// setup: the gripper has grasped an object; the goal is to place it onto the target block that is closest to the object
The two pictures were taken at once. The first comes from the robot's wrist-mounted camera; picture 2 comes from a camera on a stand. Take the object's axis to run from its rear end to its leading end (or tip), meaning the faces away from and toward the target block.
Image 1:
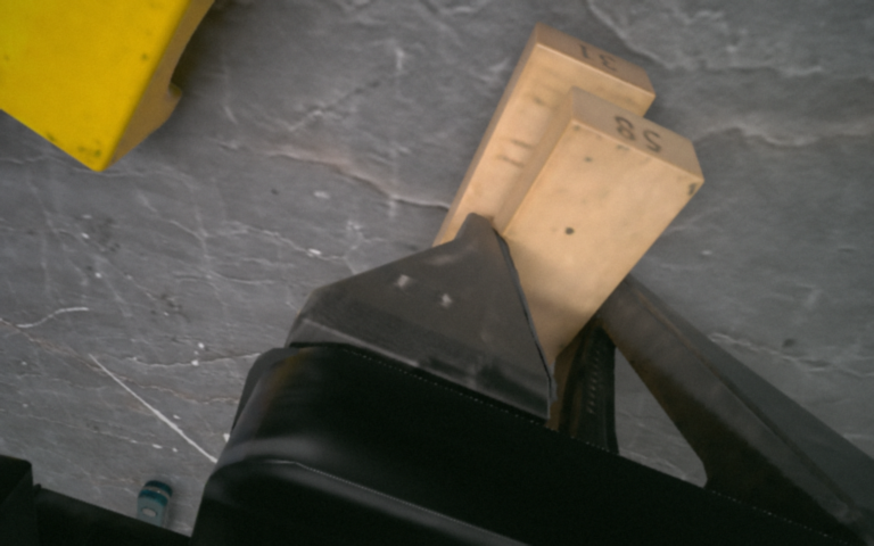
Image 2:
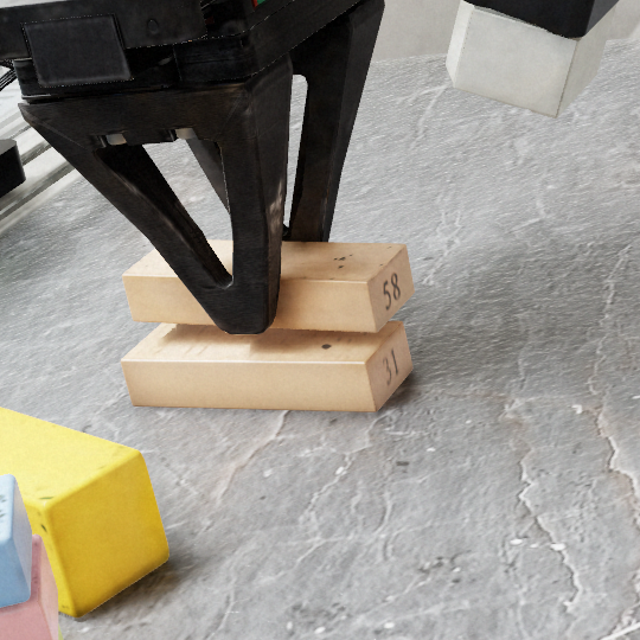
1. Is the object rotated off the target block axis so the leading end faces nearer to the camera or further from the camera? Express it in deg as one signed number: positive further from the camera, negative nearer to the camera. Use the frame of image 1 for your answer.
-2
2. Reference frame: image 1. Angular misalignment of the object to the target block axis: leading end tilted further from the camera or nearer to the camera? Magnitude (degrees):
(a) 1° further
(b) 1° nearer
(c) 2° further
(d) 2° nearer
d
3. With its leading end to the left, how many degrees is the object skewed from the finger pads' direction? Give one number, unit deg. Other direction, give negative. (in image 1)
0
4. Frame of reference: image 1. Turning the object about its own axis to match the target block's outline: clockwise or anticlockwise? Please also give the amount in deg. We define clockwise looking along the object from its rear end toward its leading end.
anticlockwise, 1°
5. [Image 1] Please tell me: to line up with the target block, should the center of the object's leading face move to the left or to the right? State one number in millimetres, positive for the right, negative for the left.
-5.4
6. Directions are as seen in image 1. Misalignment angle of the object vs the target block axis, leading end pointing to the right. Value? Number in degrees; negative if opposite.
1
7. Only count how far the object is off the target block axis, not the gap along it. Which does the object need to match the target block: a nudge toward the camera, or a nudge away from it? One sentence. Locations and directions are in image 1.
It needs a nudge toward the camera.
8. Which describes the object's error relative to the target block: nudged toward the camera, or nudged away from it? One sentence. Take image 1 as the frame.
It's nudged away from the camera.
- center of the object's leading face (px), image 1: (533,259)
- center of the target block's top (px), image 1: (510,224)
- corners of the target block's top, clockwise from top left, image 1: (535,38), (660,94), (492,351), (403,317)
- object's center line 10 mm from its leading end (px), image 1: (531,289)
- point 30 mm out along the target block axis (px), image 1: (502,314)
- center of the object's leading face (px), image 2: (271,308)
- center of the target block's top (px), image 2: (258,340)
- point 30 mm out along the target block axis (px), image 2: (233,237)
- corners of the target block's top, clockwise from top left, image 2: (117,360), (163,319), (405,319), (366,363)
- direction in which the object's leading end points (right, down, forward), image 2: [0.19, 0.92, 0.36]
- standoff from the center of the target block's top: 6.3 mm
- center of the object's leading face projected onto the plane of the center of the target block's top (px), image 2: (276,329)
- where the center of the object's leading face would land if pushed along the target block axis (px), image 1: (533,242)
